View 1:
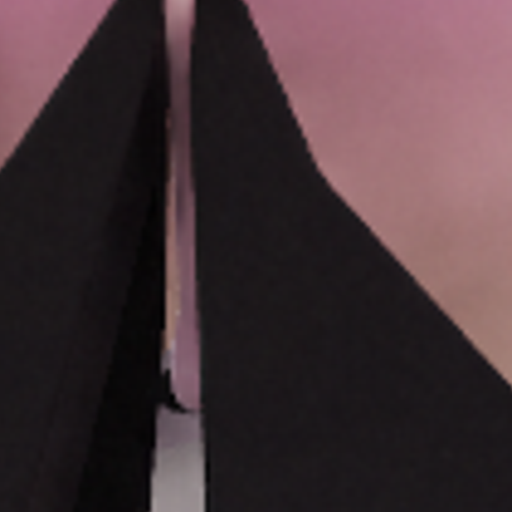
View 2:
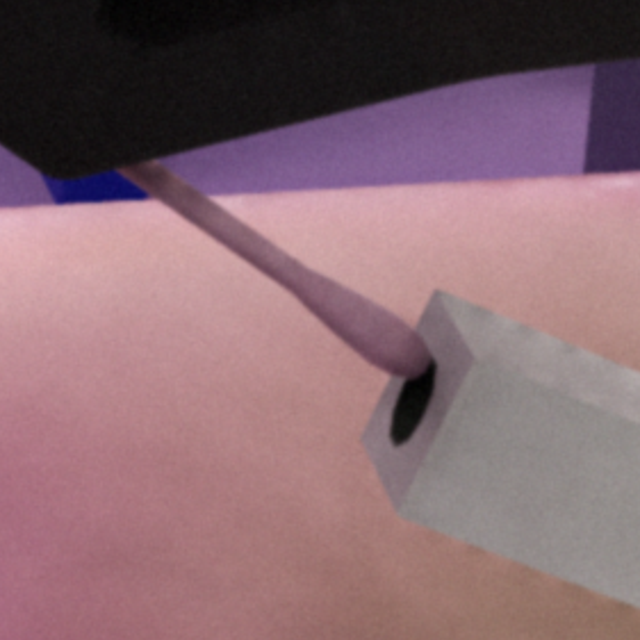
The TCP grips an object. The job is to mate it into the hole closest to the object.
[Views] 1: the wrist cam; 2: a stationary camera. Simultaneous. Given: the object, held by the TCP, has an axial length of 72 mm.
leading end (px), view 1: x=195, y=404
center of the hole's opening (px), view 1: x=193, y=388
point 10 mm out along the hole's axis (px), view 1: x=191, y=294
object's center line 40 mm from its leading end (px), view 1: x=182, y=74
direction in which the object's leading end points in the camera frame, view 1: [-0.04, 0.74, 0.67]
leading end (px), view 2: x=425, y=369
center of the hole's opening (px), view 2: x=412, y=400
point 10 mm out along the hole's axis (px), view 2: x=296, y=354
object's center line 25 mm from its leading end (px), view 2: x=175, y=191
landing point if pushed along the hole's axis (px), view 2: x=432, y=371
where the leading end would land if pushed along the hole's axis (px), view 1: x=196, y=409

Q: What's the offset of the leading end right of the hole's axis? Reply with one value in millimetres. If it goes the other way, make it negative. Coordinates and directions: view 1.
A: 0

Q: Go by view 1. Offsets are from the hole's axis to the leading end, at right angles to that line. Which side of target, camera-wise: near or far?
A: Near.

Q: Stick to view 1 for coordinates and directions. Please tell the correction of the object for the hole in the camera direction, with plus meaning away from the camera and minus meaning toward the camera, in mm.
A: +3 mm

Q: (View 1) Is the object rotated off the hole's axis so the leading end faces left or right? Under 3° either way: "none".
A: none

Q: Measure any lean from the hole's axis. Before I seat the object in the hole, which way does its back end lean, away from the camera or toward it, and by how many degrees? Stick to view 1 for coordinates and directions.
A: Toward the camera, by 15 degrees.

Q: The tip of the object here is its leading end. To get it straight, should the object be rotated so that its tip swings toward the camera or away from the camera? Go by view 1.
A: Toward the camera
